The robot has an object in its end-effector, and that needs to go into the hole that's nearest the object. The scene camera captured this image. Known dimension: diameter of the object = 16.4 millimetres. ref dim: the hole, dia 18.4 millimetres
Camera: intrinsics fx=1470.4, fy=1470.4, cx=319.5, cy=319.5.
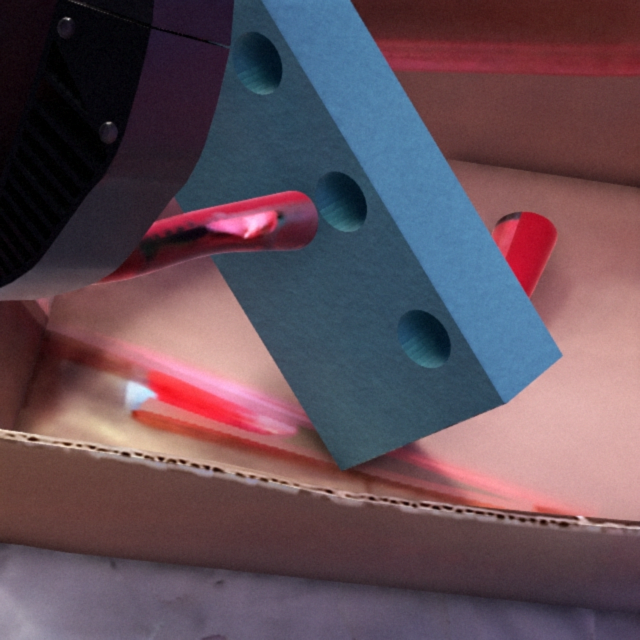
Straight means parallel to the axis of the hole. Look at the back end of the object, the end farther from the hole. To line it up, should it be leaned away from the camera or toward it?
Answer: Away
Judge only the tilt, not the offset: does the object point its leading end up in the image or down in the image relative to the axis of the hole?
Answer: down
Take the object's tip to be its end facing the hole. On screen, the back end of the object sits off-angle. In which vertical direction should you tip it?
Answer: Down
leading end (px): (293, 220)
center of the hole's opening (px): (340, 201)
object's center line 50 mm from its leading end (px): (194, 233)
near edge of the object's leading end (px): (317, 208)
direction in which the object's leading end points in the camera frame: [0.46, -0.12, 0.88]
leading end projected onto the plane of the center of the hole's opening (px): (338, 194)
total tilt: 21.6°
